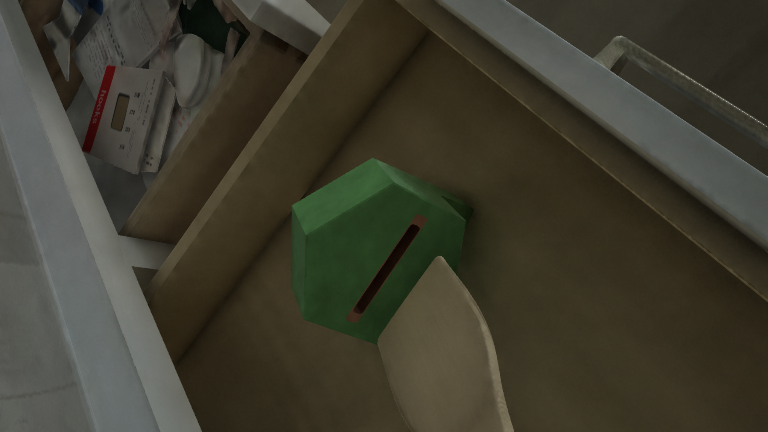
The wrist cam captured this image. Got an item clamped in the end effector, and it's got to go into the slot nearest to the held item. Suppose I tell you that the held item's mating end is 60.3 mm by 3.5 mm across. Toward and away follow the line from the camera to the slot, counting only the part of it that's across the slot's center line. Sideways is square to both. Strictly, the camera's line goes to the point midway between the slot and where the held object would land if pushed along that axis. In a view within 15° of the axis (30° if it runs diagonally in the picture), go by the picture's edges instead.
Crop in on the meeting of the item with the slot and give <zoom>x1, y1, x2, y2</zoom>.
<zoom>290, 92, 630, 432</zoom>
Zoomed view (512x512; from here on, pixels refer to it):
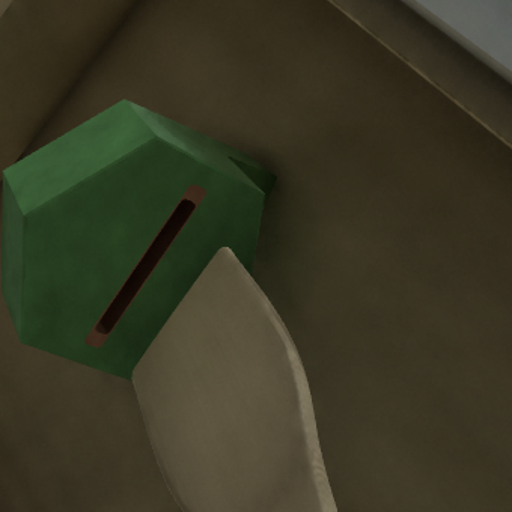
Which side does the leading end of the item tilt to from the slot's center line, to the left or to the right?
Right
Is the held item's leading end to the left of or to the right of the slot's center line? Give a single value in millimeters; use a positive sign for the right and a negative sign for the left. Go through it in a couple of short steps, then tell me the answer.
Leading end at (177,310), slot at (144,268)
Gap along the axis ≈ 30.4 mm
Pushed straight in, it lands at (148,265)
Its miss has a component of 4.7 px to the right
Scale that way ≈ 2.61 px/mm
Offset = 4.7 / 2.61 = 1.8 mm
Answer: 1.8
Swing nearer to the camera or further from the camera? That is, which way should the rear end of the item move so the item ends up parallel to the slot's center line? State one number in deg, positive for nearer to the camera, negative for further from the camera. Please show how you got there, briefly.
If it were straight, the item would be seen about 41° from end-on
It's seen about 34° from end-on
Its rear end leans 41 - 34 = 7° nearer to the camera, so its leading end points further from the camera
Answer: -7
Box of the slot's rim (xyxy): [92, 197, 197, 335]
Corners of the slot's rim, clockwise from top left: (183,197), (197,204), (107,335), (92,330)
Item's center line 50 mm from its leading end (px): (219,393)
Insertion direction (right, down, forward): [-0.33, -0.44, 0.83]
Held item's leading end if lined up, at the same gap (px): (173,312)
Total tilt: 8°
